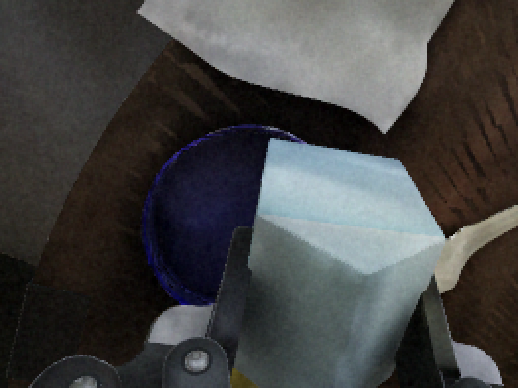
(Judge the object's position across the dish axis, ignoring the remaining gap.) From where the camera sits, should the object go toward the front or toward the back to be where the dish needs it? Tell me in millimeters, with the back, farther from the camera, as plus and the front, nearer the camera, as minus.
+16.1 mm
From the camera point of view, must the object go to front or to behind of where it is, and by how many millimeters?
To behind, 16.1 mm
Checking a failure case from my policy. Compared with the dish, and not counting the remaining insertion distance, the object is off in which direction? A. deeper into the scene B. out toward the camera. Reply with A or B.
B
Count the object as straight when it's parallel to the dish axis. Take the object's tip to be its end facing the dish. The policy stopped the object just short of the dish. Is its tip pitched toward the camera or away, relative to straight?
Its tip is pitched toward the camera.
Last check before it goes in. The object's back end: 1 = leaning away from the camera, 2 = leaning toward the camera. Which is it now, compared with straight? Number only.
1
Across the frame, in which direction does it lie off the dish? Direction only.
right
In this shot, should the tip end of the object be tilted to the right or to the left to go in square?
It should be tilted to the left.
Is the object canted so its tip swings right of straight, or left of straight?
Right
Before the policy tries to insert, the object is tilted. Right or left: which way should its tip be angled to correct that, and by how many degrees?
Left, 2 degrees
